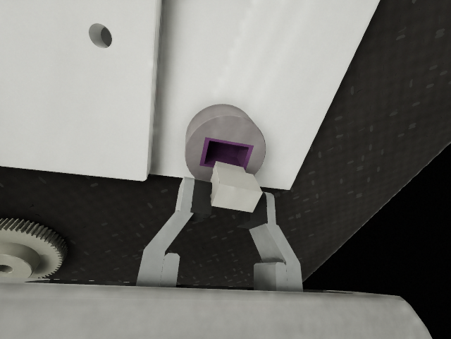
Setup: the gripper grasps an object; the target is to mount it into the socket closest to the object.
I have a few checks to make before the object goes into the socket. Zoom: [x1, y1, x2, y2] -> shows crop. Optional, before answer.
[180, 120, 280, 220]
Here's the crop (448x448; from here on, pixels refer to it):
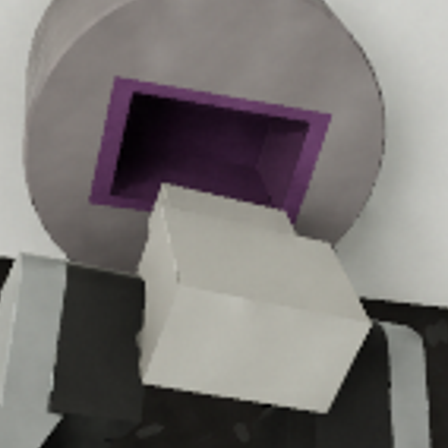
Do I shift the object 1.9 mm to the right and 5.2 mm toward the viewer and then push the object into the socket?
Not yet. Twist the object 5° anticlockwise, as seen from its rear end. Then make that move, and slide it straight in.
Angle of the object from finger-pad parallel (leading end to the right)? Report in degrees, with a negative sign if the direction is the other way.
0
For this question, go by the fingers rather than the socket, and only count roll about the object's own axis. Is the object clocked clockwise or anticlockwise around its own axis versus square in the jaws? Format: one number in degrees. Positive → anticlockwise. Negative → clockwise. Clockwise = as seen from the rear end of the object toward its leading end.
-1
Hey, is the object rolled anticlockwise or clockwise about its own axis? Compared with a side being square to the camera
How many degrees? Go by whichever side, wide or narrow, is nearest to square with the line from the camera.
35° clockwise
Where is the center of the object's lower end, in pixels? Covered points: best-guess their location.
(214, 224)
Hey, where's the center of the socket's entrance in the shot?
(209, 159)
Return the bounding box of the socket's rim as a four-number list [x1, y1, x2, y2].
[109, 91, 310, 219]
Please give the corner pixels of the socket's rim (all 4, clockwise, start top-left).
(132, 91), (310, 122), (278, 219), (109, 195)
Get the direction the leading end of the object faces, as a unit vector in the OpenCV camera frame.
[-0.16, -0.50, 0.85]
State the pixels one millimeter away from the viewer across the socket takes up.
6.8
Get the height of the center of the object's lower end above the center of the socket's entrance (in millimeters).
7.4
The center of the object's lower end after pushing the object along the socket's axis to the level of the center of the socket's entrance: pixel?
(206, 196)
